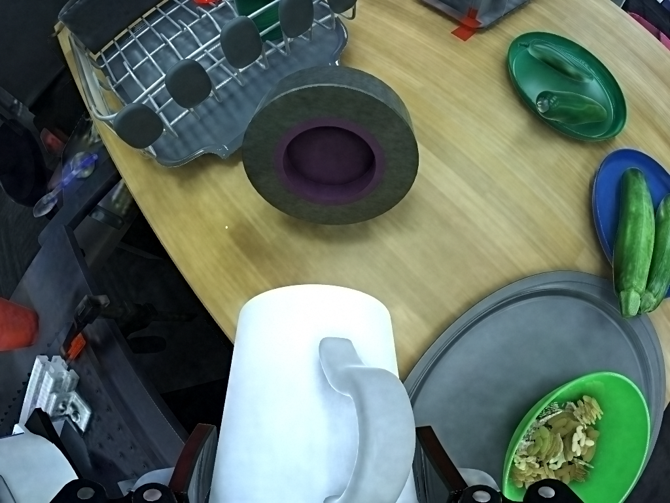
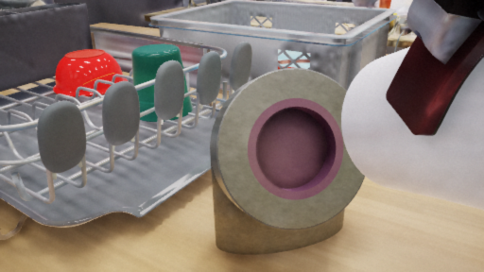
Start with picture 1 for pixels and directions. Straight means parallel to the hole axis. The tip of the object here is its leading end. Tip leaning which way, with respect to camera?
Away from the camera.

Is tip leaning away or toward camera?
away

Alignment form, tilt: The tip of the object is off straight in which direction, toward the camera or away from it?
The tip is off straight by 2° away from the camera.

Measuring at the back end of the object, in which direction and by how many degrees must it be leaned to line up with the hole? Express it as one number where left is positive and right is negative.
+5°

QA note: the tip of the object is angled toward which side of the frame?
Left

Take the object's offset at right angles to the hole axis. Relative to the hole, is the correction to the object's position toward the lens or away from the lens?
Away from the lens

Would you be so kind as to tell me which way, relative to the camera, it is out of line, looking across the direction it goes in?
Toward the camera

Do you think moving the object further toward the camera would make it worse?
Yes

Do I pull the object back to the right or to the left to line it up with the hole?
left
